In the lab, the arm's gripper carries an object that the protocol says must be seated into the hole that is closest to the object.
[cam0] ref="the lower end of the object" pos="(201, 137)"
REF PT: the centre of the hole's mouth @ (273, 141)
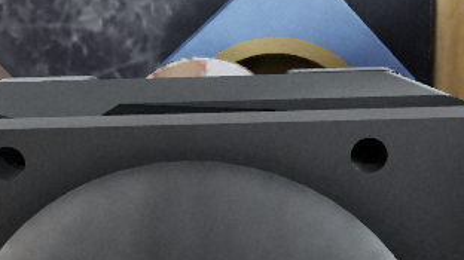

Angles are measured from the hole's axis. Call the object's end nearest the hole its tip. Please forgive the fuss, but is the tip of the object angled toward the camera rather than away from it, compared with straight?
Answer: No

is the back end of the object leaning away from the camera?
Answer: no

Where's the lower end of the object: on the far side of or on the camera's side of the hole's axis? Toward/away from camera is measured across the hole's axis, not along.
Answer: camera's side

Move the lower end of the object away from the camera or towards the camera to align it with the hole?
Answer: away

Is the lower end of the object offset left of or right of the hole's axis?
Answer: left

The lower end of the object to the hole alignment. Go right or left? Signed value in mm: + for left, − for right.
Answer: -25

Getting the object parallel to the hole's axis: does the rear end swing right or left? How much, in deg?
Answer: 2° left
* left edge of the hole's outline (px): (185, 148)
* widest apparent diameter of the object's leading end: 166 px
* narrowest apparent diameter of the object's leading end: 162 px
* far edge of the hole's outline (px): (280, 225)
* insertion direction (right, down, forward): [0.08, -0.17, 0.98]
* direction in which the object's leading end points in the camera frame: [0.06, -0.09, 0.99]
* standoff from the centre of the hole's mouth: 6 mm
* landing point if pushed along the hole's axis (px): (202, 133)
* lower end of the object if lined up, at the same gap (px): (275, 146)
